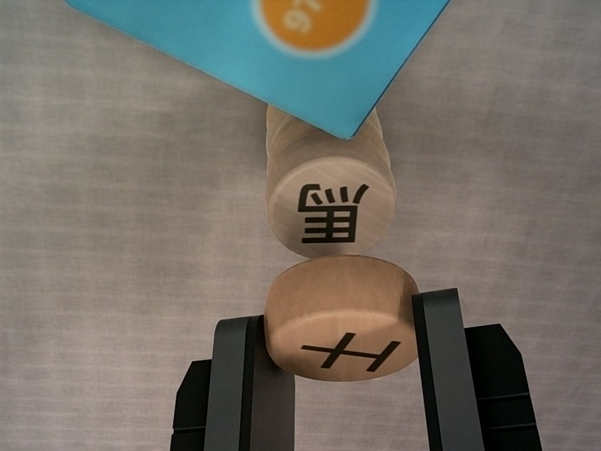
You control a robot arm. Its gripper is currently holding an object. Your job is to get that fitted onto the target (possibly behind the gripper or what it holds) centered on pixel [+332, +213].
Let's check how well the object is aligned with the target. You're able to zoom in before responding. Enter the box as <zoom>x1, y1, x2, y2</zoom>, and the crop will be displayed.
<zoom>90, 20, 450, 380</zoom>
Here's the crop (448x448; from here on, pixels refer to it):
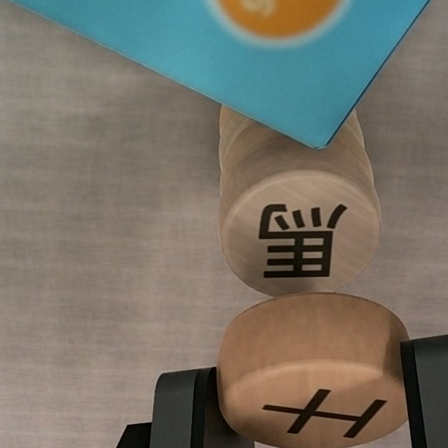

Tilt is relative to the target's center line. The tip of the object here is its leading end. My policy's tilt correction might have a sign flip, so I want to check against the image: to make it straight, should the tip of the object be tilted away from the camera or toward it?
The tip should be tilted away from the camera.

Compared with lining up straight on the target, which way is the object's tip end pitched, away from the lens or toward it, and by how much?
Toward the lens, 16°

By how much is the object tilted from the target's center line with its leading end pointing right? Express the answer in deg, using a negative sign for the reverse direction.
+5

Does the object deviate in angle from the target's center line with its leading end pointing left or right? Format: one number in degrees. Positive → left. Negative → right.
-5

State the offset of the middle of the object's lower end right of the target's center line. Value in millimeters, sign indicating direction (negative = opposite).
-0.2

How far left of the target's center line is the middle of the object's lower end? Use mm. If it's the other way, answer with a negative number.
+0.2
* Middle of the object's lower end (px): [314, 339]
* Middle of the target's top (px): [301, 241]
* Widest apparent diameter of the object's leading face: 188 px
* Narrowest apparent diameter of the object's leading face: 95 px
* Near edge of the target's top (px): [292, 172]
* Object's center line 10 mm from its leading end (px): [317, 410]
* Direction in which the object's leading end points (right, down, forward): [0.00, -0.81, 0.59]
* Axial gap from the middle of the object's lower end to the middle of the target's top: 21.5 mm
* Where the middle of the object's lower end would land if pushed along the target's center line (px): [300, 240]
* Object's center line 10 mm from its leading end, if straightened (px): [321, 396]
